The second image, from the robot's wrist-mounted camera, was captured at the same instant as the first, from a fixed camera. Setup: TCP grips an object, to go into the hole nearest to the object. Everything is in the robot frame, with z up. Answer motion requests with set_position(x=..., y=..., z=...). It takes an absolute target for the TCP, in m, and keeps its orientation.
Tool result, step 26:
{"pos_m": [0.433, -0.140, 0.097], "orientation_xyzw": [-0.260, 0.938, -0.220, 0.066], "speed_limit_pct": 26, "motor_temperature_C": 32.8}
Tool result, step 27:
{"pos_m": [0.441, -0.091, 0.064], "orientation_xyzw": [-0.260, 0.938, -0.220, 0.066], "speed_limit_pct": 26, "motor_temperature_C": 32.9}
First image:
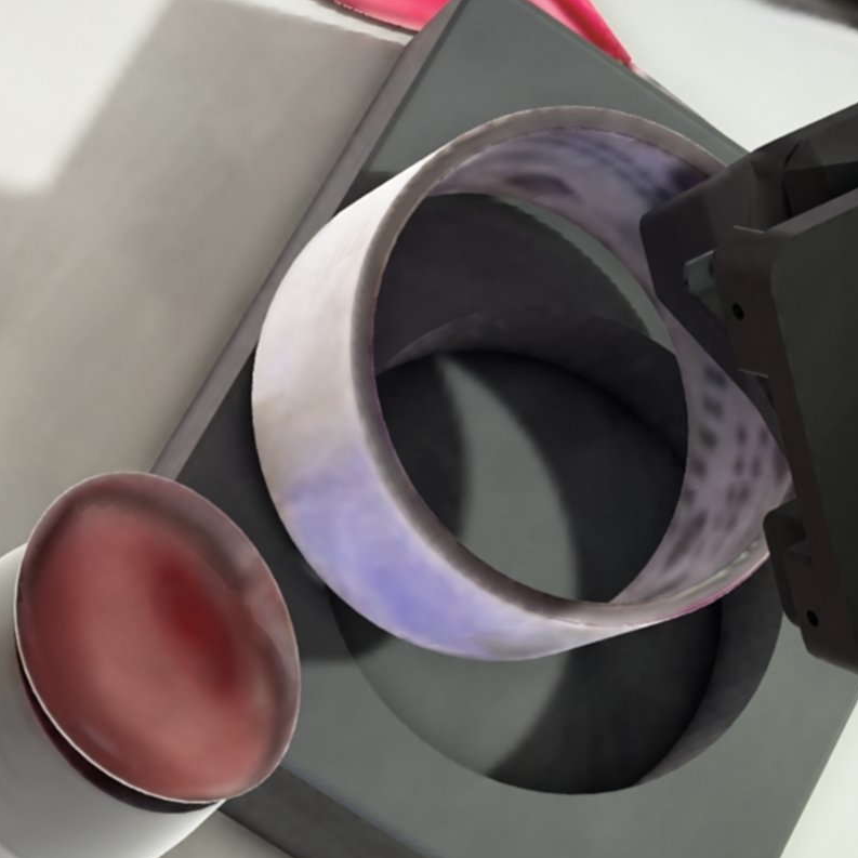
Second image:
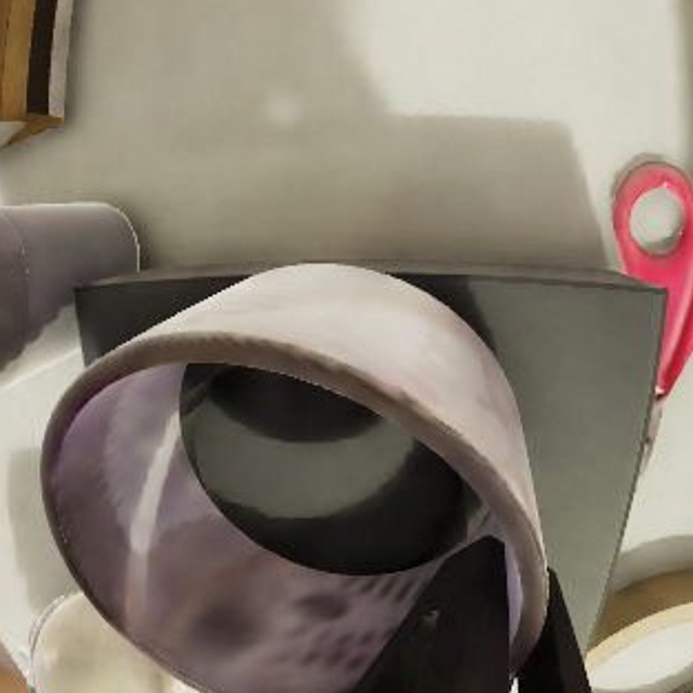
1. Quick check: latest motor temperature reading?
32.9 C

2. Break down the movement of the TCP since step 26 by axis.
[0.008, 0.049, -0.033]

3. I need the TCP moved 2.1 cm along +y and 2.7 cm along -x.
set_position(x=0.414, y=-0.070, z=0.064)
